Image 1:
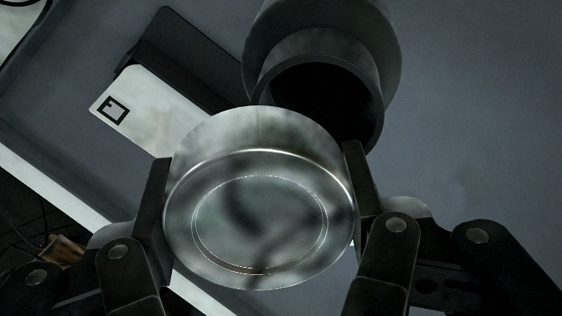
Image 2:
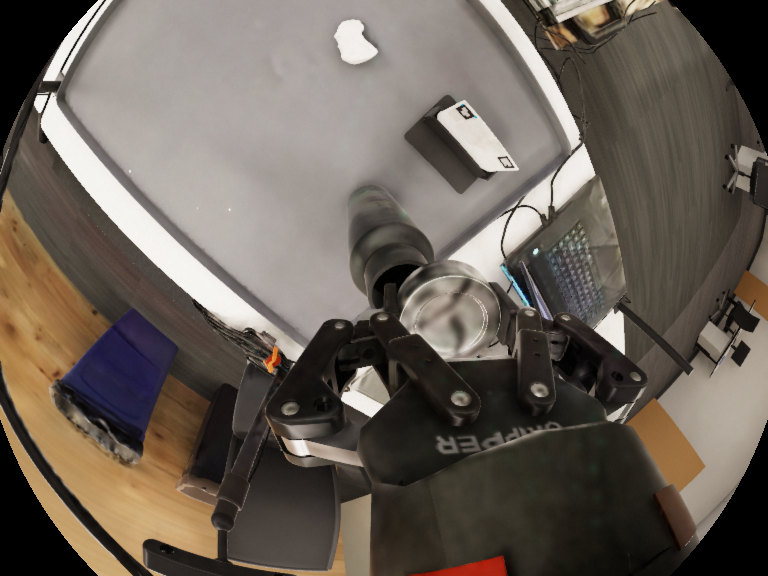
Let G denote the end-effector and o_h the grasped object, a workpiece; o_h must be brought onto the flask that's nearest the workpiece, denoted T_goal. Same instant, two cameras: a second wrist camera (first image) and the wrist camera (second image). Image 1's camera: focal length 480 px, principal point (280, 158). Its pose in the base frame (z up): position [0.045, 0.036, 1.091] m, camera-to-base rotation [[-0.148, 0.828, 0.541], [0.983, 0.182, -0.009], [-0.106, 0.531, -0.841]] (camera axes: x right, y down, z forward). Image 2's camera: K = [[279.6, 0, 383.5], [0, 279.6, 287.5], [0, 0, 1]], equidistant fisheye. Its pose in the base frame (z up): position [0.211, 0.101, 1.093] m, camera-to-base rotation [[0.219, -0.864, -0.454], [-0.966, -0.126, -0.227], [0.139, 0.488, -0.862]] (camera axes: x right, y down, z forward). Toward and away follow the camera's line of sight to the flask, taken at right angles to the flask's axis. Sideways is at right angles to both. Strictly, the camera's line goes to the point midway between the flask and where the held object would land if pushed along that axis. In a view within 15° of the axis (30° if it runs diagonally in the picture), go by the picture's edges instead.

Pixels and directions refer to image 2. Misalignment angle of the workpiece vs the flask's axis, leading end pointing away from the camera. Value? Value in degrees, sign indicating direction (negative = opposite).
+7
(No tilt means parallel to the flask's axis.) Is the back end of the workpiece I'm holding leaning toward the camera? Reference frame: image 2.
Yes.
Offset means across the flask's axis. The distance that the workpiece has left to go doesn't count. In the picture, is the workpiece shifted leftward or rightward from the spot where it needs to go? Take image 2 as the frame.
It's shifted rightward.
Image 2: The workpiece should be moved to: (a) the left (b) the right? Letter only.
a
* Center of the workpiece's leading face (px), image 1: (258, 180)
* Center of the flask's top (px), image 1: (315, 118)
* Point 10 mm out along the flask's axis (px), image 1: (314, 131)
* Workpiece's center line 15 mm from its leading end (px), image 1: (259, 211)
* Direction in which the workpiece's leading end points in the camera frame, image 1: [-0.05, -0.58, 0.81]
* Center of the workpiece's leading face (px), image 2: (443, 305)
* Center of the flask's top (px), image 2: (404, 293)
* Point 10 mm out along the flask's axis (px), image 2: (407, 301)
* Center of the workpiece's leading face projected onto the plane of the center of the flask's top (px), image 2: (430, 282)
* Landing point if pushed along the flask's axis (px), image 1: (269, 137)
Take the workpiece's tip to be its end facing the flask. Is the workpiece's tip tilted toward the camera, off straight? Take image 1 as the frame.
Yes.
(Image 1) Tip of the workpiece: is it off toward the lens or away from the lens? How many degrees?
Toward the lens, 2°
